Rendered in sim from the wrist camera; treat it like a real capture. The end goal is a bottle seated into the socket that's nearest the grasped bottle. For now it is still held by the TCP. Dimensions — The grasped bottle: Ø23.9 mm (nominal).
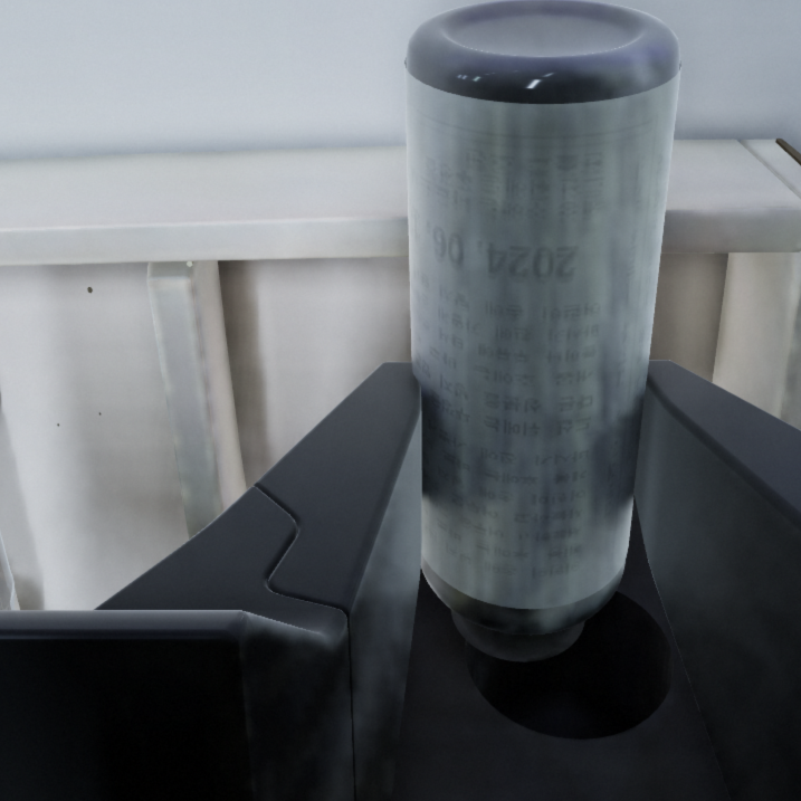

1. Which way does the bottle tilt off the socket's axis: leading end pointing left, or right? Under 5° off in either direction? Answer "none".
none
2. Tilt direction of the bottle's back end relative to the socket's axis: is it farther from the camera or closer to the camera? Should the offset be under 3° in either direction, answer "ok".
ok
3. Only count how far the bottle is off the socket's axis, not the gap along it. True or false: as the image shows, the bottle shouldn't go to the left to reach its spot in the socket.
True
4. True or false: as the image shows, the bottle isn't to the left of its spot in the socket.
False
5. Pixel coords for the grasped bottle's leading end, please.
[517, 607]
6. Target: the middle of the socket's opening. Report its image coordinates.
[567, 651]
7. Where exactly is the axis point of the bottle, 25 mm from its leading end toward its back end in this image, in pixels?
[524, 441]
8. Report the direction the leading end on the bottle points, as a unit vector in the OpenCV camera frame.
[0.04, 0.87, 0.49]
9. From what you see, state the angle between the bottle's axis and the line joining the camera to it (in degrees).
43
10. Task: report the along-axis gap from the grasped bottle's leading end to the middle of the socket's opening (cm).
0.68
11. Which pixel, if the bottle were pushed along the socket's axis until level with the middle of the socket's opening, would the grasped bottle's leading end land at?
[517, 648]
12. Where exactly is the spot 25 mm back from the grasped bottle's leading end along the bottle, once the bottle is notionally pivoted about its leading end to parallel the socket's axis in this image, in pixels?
[519, 438]
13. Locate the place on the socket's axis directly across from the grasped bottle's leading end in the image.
[569, 610]
